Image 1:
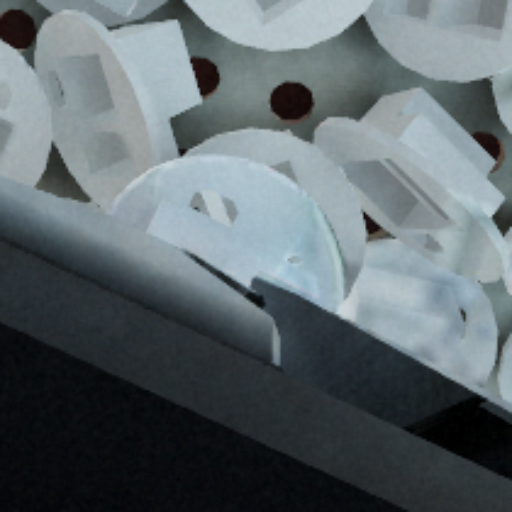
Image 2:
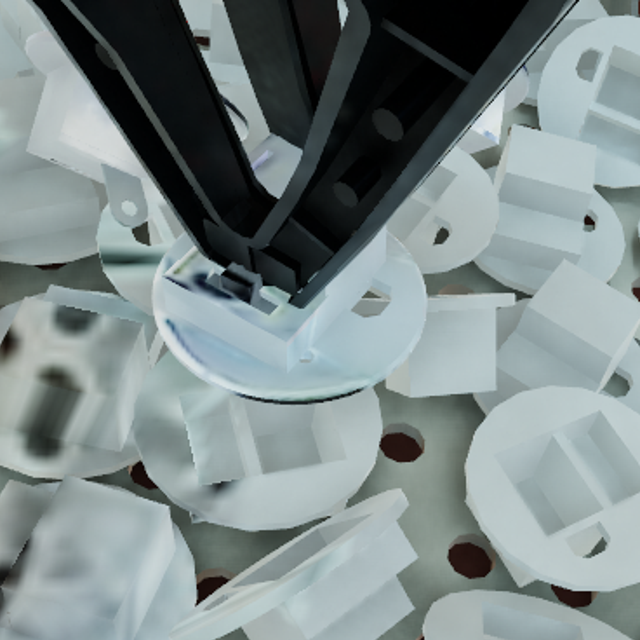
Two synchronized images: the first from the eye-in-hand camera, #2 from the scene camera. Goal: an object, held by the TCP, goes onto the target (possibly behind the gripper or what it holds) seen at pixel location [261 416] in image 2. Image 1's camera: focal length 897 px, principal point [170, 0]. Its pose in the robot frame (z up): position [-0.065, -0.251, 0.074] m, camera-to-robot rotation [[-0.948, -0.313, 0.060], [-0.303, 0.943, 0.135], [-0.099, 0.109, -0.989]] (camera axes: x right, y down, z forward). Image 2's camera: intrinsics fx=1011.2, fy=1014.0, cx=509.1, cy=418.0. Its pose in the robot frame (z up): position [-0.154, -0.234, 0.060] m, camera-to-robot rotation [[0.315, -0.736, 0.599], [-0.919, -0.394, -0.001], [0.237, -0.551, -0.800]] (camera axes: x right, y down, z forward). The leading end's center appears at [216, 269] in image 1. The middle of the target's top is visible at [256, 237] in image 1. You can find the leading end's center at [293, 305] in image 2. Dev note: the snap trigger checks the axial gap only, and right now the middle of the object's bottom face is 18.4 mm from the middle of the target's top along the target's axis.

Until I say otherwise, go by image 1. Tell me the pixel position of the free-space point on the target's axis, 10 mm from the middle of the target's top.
[256, 263]

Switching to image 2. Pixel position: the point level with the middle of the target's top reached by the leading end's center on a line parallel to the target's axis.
[284, 388]

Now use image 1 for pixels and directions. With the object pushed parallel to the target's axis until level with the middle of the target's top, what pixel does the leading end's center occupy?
[222, 220]

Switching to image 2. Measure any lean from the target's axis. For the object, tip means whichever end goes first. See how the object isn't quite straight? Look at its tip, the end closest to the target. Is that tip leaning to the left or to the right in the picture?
Right

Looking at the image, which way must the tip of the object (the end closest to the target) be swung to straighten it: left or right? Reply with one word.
left

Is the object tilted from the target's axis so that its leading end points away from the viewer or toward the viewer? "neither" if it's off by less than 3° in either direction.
neither

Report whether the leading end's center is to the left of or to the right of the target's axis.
right

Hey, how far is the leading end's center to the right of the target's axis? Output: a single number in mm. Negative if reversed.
2.8

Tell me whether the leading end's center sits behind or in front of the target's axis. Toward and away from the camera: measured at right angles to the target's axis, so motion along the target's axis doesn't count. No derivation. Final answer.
behind

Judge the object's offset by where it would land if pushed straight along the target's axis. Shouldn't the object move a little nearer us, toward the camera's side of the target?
Yes

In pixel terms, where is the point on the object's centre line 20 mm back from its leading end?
[293, 185]

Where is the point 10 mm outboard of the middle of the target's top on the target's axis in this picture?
[264, 374]
